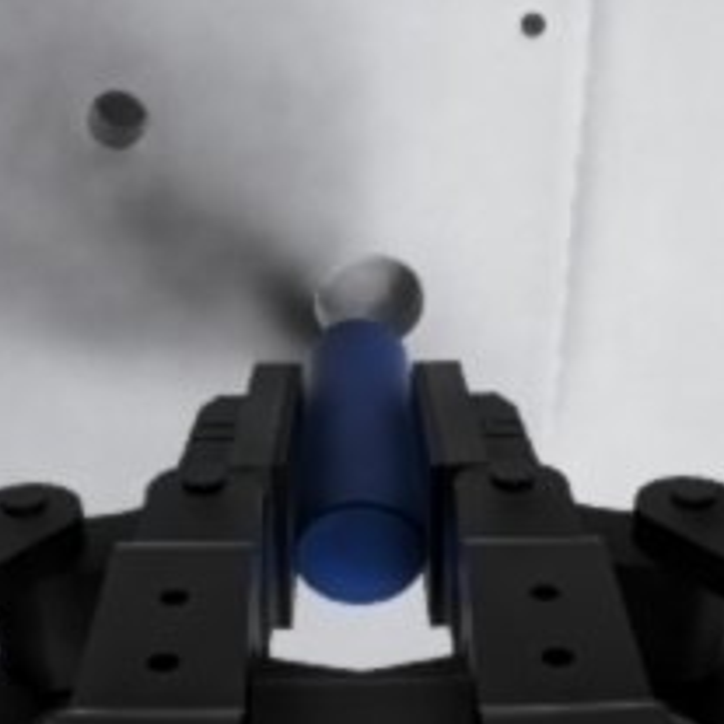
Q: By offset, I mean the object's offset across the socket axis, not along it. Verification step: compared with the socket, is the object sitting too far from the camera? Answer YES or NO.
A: YES

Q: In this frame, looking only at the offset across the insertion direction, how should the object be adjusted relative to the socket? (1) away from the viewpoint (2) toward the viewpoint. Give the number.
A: 2

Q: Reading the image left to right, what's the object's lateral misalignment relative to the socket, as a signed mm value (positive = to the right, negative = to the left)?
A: -3.5 mm

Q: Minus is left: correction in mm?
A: 3.5 mm

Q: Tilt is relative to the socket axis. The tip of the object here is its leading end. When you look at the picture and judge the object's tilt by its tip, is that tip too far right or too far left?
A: The tip is too far right.

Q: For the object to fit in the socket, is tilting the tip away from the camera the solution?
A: No
